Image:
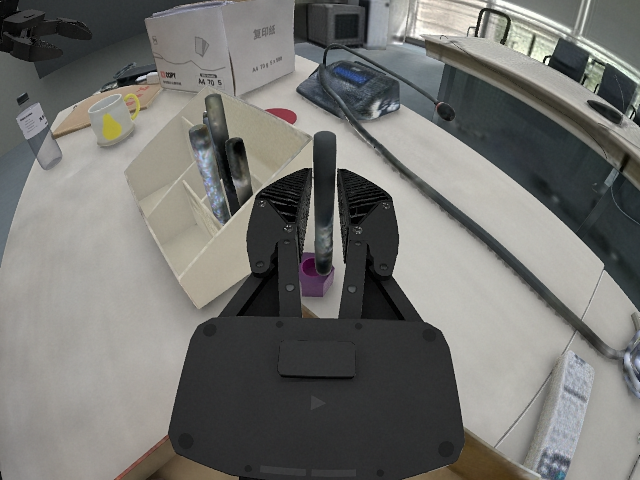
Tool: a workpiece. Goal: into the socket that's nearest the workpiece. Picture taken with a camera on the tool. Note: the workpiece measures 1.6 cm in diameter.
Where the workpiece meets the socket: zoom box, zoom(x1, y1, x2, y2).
zoom(280, 200, 380, 300)
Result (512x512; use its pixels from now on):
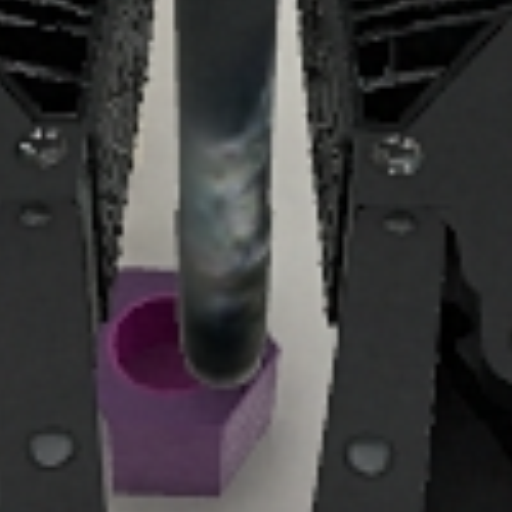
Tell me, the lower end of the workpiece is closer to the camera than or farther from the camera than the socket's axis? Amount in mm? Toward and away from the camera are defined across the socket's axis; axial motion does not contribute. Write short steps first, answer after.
Leading end at (222, 359), socket at (169, 343)
Gap along the axis ≈ 1.2 mm
Pushed straight in, it lands at (222, 362)
Its miss has a component of 17.7 px closer to the camera
Scale that way ≈ 4.43 px/mm
Offset = 17.7 / 4.43 = 4.0 mm
Final answer: closer, 4.0 mm
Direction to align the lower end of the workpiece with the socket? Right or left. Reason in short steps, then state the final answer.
Leading end at (222, 359), socket at (169, 343)
Gap along the axis ≈ 1.2 mm
Pushed straight in, it lands at (222, 362)
Its miss has a component of 53.5 px right
Scale that way ≈ 5.35 px/mm
Offset = 53.5 / 5.35 = 10.0 mm
Final answer: left
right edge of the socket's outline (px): (226, 345)
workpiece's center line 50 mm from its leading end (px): (224, 183)
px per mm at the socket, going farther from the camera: 4.4
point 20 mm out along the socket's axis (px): (169, 279)
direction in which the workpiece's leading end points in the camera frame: [0.00, 0.64, 0.77]
